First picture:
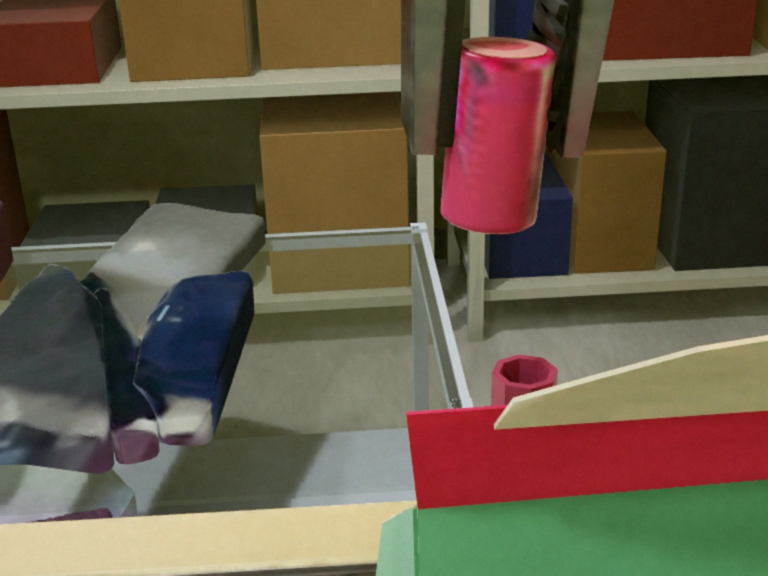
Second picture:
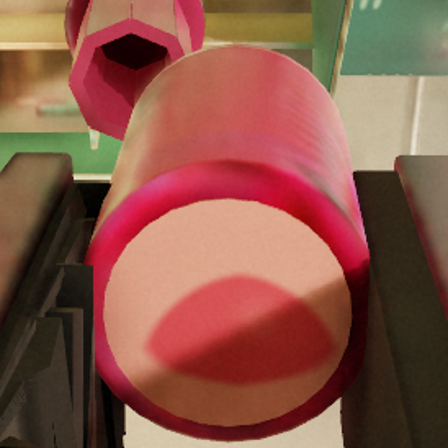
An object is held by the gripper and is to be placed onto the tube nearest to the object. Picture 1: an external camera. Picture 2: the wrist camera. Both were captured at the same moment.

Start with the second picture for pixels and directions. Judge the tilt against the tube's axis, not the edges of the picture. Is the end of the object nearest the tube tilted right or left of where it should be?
right

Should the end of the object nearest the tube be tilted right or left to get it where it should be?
left

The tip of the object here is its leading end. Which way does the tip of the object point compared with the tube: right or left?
Right

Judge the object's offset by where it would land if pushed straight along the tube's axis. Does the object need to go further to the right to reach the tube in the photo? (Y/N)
N

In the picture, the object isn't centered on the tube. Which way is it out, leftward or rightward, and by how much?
Rightward, 8.4 mm

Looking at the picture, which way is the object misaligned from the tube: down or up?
Up

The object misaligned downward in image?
No

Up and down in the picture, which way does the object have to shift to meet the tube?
Down
